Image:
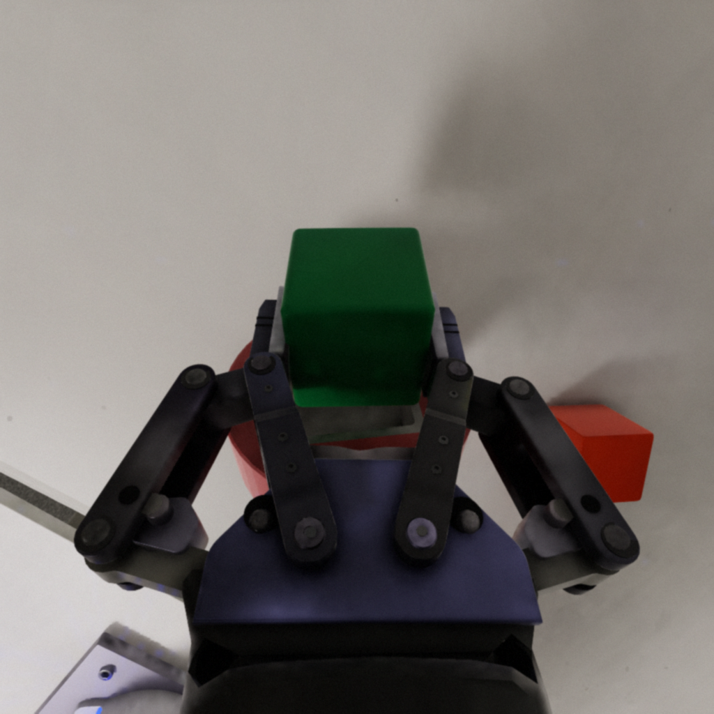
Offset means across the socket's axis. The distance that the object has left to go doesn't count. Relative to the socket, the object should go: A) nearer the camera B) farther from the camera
A

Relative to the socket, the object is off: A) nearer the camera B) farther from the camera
B

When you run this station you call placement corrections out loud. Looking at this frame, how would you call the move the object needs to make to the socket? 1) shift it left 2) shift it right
1

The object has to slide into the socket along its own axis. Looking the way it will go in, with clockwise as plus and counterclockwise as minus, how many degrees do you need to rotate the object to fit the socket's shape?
-6.8°

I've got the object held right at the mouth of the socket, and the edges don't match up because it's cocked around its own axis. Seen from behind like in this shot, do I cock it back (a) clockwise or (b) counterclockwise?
b
